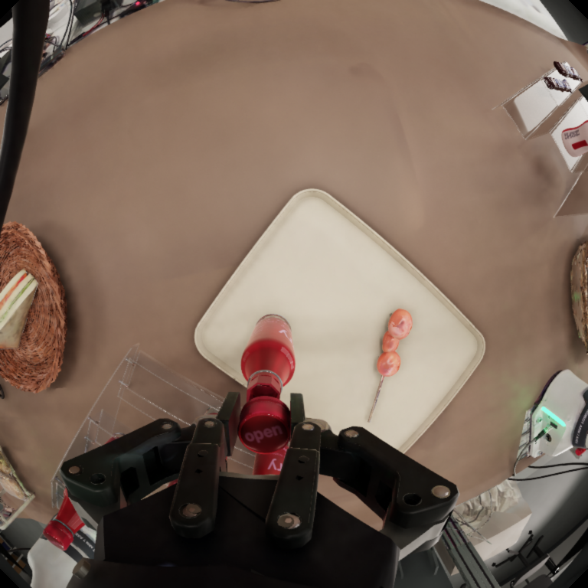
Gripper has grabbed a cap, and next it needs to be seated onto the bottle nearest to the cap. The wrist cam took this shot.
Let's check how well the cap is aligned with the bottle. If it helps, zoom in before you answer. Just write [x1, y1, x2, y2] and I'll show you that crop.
[230, 350, 340, 460]
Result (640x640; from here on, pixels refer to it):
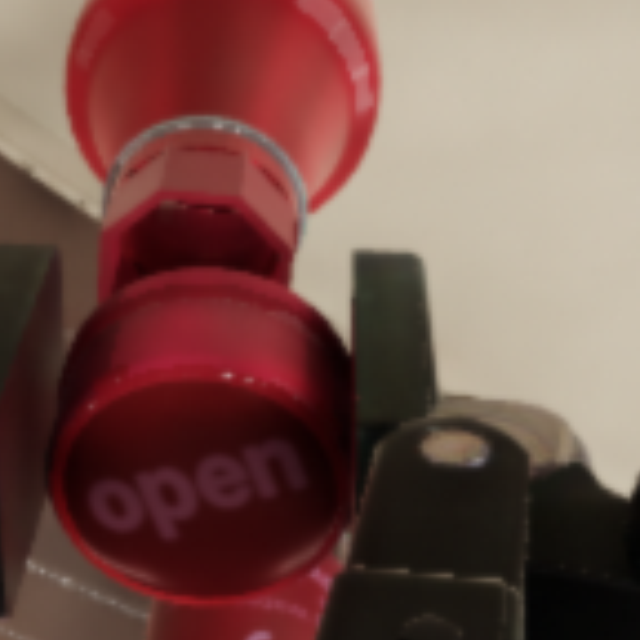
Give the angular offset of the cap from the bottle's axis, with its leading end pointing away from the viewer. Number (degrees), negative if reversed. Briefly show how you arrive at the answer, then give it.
Leading end at (209,397)
10 mm back along its center line: (204,450)
If it were straight, that would be at (204,451)
The difference has a component of 1.5 px toward the viewer
At about 8.66 px/mm, that's 1.5 / 8.66 = 0.2 mm
Its rear end leans asin(0.2 / 10) = 1° that way, so its leading end points away from the viewer
Final answer: 1
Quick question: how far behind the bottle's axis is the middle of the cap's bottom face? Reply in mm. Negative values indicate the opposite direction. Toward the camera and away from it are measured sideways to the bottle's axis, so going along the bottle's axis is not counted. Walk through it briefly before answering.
Leading end at (209,397), bottle at (194,278)
Gap along the axis ≈ 30.9 mm
Pushed straight on, it lands at (224,259)
Its miss has a component of 22.4 px toward the viewer
Scale that way ≈ 7.5 px/mm
Offset = 22.4 / 7.5 = 3.0 mm
Final answer: -3.0
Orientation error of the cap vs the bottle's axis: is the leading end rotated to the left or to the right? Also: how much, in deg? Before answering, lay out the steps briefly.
Leading end at (209,397)
10 mm back along its center line: (204,450)
If it were straight, that would be at (204,451)
The difference has a component of 0.3 px to the left
At about 10.84 px/mm, that's 0.3 / 10.84 = 0.0 mm
Its rear end leans asin(0.0 / 10) = 0° that way
Final answer: 0°
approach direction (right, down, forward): [-0.04, -0.10, 0.99]
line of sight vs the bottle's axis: 28°
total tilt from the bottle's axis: 1°
